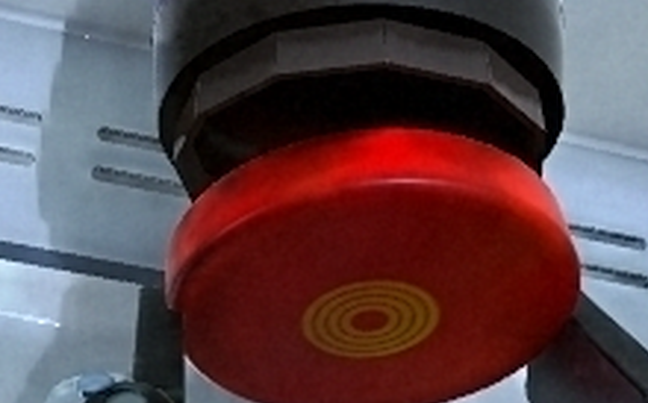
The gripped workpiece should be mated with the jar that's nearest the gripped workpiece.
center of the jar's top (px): [353, 175]
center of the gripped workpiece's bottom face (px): [359, 264]
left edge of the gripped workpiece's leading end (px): [168, 283]
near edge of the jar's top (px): [349, 63]
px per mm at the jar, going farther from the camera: 3.3
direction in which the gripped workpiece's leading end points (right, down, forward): [0.02, -0.70, 0.72]
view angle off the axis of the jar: 58°
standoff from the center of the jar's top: 8.8 mm
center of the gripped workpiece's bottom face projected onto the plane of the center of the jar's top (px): [357, 218]
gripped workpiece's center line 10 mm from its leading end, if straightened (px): [361, 321]
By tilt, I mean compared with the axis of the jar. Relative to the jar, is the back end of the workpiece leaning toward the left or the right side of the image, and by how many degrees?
Toward the right side, 7 degrees
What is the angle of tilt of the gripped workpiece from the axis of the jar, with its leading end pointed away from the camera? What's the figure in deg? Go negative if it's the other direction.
11
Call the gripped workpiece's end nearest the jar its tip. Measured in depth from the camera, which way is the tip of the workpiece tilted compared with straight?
Away from the camera
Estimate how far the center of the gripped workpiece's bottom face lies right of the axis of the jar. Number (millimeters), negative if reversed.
0.4
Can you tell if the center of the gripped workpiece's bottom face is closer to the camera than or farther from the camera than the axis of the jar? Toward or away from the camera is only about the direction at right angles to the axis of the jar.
farther
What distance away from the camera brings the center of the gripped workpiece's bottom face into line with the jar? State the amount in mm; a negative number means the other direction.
-13.8
